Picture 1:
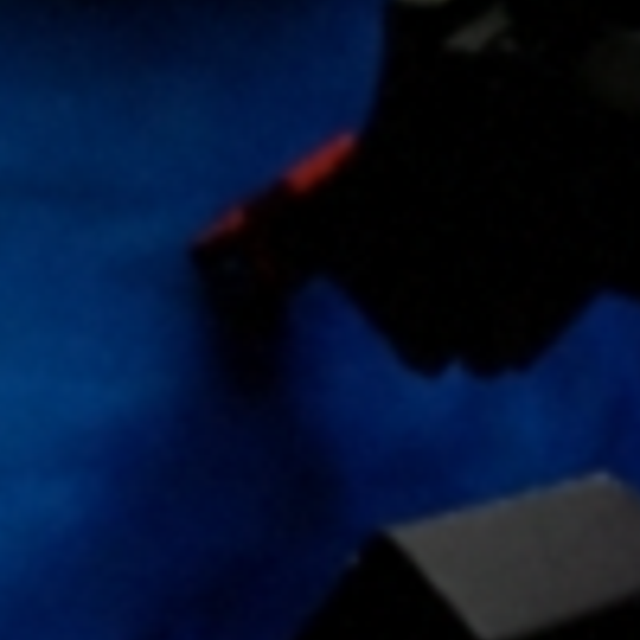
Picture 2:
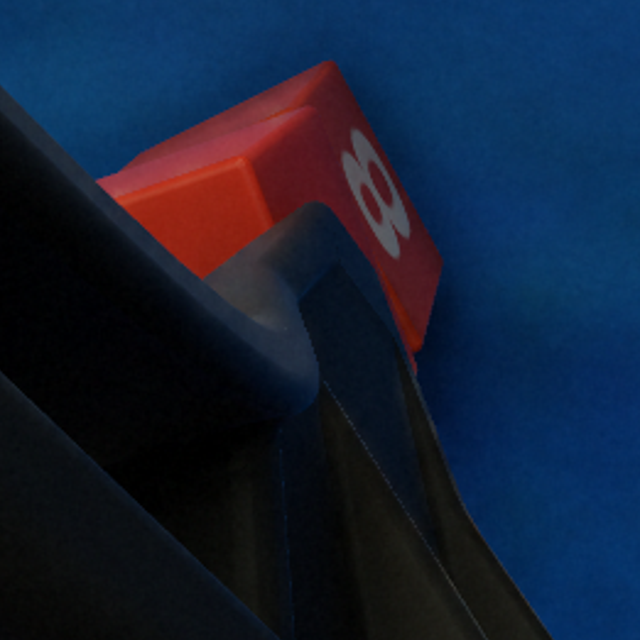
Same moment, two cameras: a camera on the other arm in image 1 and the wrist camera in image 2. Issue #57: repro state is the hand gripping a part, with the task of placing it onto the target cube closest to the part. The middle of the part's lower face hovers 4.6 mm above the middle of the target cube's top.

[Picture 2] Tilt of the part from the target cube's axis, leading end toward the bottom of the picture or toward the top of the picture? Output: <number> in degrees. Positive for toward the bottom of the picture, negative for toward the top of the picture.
+3.6

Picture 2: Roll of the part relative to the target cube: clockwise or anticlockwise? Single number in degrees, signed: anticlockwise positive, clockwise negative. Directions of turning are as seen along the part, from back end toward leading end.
-6.5

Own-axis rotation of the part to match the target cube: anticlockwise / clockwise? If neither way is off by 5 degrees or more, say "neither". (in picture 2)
anticlockwise

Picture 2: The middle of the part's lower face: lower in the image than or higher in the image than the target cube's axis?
higher
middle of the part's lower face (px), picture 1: (294, 229)
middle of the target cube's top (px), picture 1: (285, 240)
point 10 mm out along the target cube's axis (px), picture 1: (303, 232)
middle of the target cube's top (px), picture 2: (238, 283)
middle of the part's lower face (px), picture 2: (238, 278)
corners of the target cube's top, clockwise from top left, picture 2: (60, 219), (291, 105), (426, 352), (187, 451)
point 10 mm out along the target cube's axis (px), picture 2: (217, 315)
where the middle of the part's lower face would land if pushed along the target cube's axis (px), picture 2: (247, 264)
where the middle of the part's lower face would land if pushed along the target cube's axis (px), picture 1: (286, 233)
